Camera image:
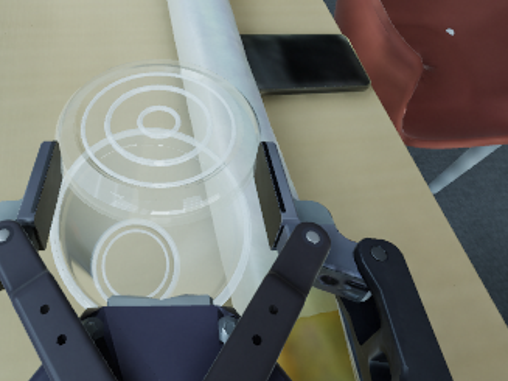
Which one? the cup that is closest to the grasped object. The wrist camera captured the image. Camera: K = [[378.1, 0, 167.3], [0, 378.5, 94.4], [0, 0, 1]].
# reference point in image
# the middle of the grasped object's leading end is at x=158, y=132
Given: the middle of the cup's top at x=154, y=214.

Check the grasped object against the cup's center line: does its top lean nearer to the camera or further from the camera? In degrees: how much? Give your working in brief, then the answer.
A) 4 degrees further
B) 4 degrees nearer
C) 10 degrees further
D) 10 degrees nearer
Lower end at x=158, y=132
10 mm back along its center line: x=159, y=118
If it were straight, that would be at x=161, y=122
The difference has a component of 3.4 px further from the camera
At about 1.86 px/mm, that's 3.4 / 1.86 = 1.8 mm
Its top leans asin(1.8 / 10) = 10° that way, so its lower end points nearer to the camera
Answer: C
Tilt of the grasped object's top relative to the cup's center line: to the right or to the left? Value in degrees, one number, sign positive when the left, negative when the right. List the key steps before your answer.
Lower end at x=158, y=132
10 mm back along its center line: x=159, y=118
If it were straight, that would be at x=161, y=122
The difference has a component of 3.7 px to the left
At about 2.16 px/mm, that's 3.7 / 2.16 = 1.7 mm
Its top leans asin(1.7 / 10) = 10° that way, so its lower end points to the right
Answer: 10
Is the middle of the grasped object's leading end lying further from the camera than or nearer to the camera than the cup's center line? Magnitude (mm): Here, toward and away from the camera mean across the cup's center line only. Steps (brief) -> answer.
Lower end at x=158, y=132, cup at x=154, y=214
Gap along the axis ≈ 14.8 mm
Pushed straight on, it lands at x=155, y=146
Its miss has a component of 64.9 px further from the camera
Scale that way ≈ 1.94 px/mm
Offset = 64.9 / 1.94 = 33.5 mm
Answer: 33.5 mm further
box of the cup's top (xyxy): [49, 126, 252, 333]
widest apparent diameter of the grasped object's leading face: 205 px
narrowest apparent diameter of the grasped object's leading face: 156 px
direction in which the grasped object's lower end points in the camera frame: [-0.02, 0.73, 0.68]
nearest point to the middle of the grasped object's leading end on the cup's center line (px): x=158, y=204
